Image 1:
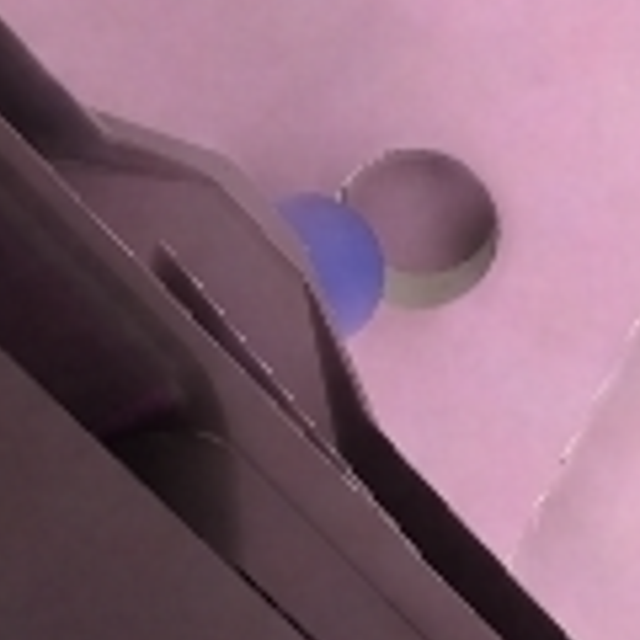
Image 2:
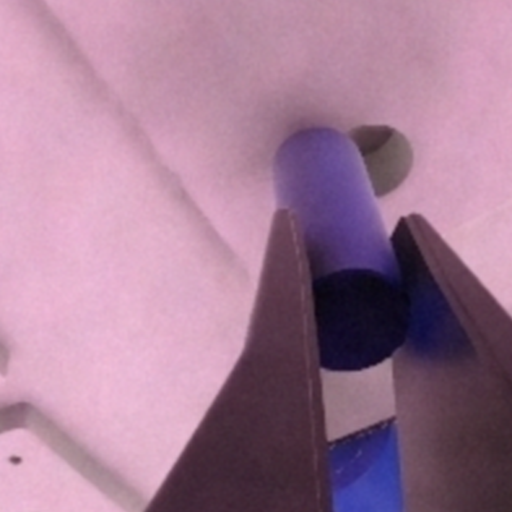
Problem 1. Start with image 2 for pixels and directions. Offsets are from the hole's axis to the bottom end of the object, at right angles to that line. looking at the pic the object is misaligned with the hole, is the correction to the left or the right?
to the right
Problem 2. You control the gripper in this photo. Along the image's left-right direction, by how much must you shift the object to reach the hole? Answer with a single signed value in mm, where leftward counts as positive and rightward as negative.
-8.9 mm
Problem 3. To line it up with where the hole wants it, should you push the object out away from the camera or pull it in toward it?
Push out
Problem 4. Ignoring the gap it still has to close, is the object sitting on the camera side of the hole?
Yes
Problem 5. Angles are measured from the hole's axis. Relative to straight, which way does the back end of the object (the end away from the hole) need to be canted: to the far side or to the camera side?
Far side
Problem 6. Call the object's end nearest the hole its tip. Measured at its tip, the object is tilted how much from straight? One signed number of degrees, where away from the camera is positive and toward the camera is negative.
+13.1°
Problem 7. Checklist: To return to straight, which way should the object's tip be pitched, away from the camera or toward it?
The tip should be pitched 13.1° toward the camera.
